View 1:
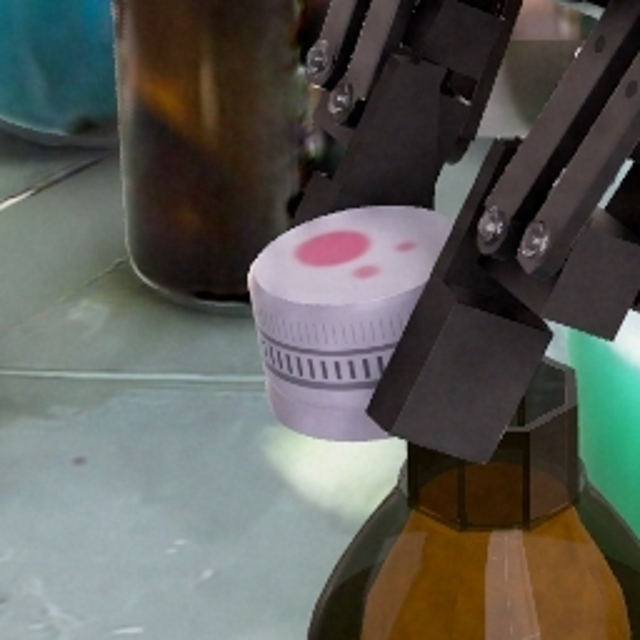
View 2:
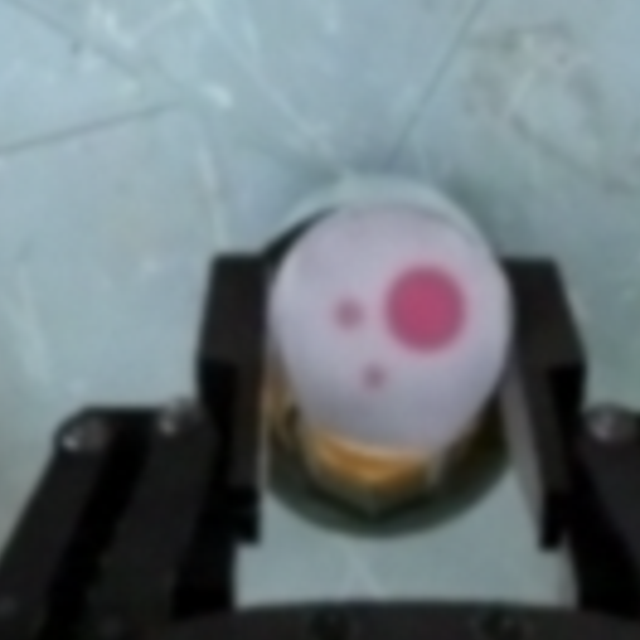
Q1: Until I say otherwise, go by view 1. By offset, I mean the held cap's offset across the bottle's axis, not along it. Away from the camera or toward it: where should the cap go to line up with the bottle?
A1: Away from it

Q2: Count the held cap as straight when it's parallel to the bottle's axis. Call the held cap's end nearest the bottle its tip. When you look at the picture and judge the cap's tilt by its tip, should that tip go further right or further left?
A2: The tip should go further left.

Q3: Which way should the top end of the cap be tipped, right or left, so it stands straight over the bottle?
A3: It should be tipped right.

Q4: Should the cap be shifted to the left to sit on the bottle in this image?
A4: No

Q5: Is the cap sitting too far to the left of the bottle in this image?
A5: Yes
